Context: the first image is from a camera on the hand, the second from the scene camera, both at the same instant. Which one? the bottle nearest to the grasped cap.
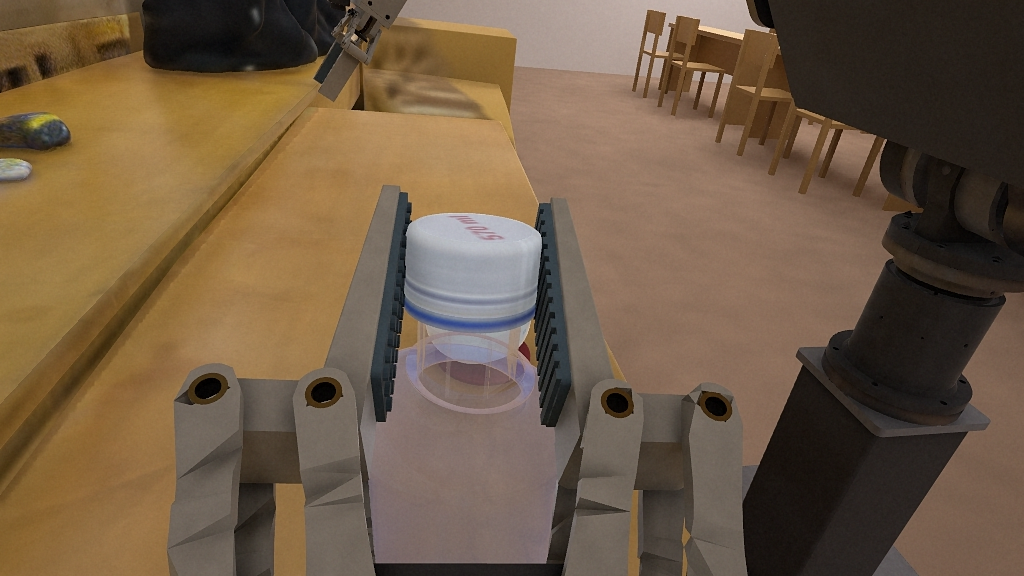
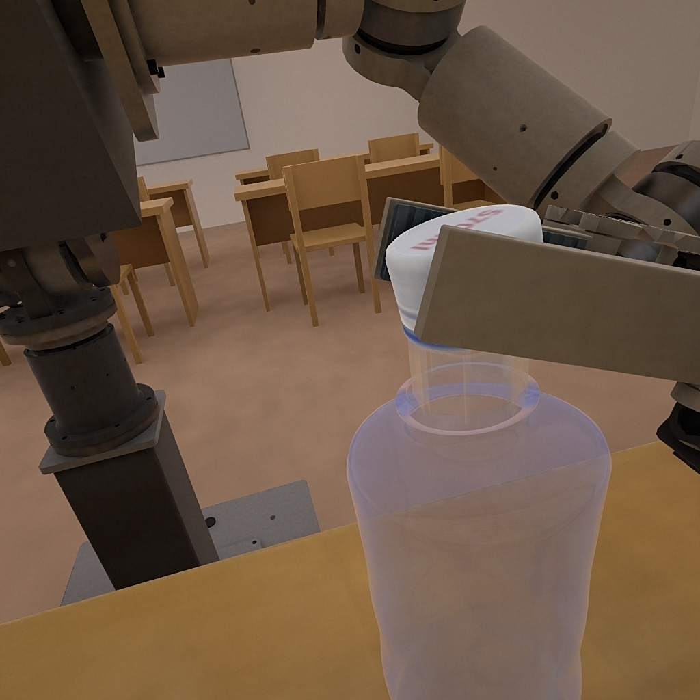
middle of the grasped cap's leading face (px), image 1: (470, 306)
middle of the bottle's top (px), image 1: (469, 314)
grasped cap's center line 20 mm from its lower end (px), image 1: (475, 230)
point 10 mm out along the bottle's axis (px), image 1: (471, 281)
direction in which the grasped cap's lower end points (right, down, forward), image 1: [-0.09, 0.94, 0.34]
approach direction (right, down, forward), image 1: [-0.09, 0.87, 0.49]
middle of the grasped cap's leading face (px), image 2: (474, 314)
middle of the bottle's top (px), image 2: (466, 330)
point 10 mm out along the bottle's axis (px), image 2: (465, 291)
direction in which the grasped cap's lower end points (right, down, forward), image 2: [0.29, 0.85, 0.44]
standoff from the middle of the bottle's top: 3.9 mm
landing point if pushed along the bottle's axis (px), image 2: (474, 329)
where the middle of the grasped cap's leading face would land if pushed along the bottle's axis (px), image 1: (469, 318)
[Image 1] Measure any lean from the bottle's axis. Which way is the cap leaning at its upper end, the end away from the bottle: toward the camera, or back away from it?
Back away from it
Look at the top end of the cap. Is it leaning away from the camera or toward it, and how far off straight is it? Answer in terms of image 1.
Away from the camera, 9 degrees
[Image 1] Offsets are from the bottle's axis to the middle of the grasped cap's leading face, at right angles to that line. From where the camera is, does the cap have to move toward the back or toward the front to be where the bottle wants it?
back
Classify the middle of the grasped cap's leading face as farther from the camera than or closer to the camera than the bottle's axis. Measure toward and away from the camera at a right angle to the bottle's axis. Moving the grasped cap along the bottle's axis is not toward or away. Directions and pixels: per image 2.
farther
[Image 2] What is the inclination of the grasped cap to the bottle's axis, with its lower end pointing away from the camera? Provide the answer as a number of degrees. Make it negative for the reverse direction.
3
